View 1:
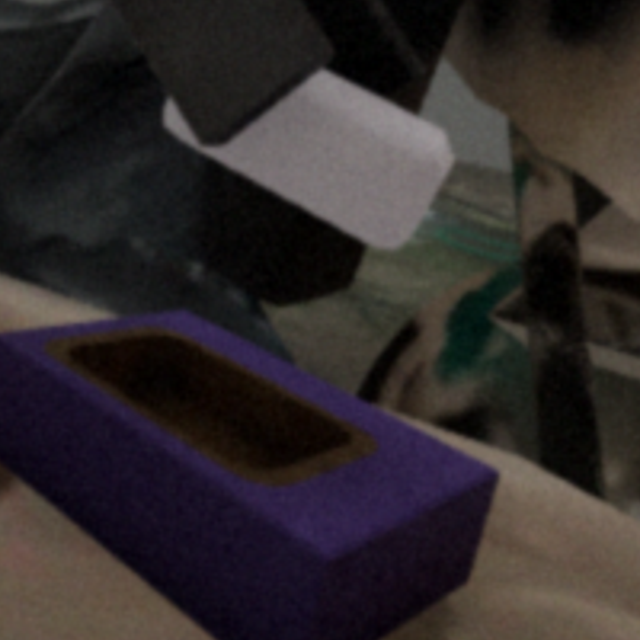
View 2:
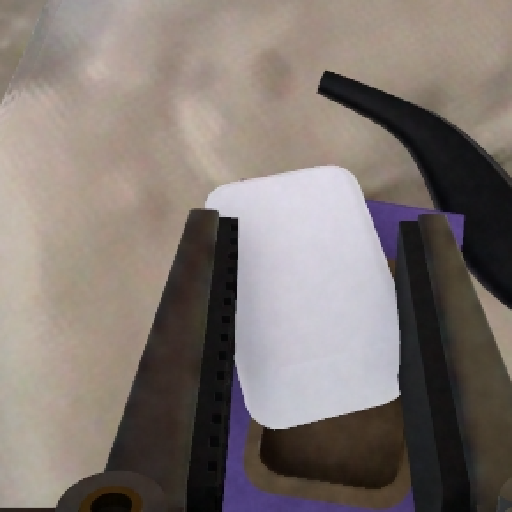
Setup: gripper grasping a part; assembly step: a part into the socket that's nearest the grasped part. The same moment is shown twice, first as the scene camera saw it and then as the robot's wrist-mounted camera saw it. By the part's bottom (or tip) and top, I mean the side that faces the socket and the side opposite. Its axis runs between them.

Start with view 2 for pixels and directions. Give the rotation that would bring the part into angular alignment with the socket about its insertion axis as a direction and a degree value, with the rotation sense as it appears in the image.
clockwise 24 deg
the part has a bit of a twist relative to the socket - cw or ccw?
ccw
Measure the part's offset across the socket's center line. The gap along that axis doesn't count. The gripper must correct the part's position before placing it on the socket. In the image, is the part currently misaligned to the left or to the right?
To the left
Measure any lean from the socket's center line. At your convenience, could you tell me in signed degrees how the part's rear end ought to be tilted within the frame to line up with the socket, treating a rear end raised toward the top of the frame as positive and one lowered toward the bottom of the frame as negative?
-15°
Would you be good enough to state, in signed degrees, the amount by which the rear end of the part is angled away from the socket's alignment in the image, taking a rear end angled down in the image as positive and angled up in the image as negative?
-15°
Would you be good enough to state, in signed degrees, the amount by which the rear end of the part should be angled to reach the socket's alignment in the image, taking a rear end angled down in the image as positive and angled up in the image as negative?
+15°
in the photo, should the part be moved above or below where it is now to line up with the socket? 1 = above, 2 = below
2
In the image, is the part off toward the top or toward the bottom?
Top
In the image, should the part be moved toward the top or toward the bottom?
Bottom
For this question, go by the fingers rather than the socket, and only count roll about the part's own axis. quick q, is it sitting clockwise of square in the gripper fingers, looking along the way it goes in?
no
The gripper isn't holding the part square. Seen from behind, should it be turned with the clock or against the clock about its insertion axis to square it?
It should be turned with the clock.
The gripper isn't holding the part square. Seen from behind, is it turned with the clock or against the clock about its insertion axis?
It's turned against the clock.
